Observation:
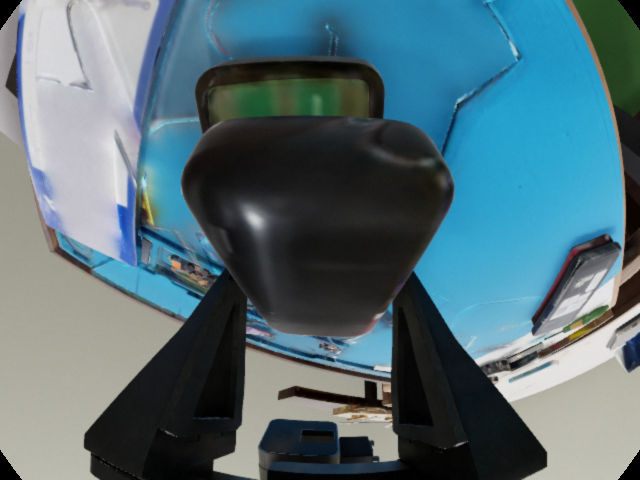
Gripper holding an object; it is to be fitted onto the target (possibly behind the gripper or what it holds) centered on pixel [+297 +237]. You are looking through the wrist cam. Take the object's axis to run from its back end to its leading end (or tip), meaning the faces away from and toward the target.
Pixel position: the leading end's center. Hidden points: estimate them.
[314, 258]
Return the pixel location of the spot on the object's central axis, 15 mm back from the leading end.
[312, 294]
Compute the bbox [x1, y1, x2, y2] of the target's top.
[186, 71, 397, 317]
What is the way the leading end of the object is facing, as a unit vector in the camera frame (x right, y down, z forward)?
[0.03, -0.82, 0.58]
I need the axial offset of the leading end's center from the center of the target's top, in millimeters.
11 mm
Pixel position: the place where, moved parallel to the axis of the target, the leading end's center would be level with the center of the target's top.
[315, 238]
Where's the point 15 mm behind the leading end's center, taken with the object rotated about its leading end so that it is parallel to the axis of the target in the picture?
[312, 290]
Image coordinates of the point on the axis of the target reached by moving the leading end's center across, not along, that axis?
[295, 257]
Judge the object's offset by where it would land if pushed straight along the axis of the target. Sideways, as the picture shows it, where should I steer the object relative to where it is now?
Further left
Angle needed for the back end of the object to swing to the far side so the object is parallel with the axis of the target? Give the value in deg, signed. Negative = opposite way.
-10
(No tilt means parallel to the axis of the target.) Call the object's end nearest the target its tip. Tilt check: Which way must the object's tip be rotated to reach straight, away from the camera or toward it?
The tip must be rotated 10° away from the camera.
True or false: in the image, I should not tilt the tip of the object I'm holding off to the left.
True
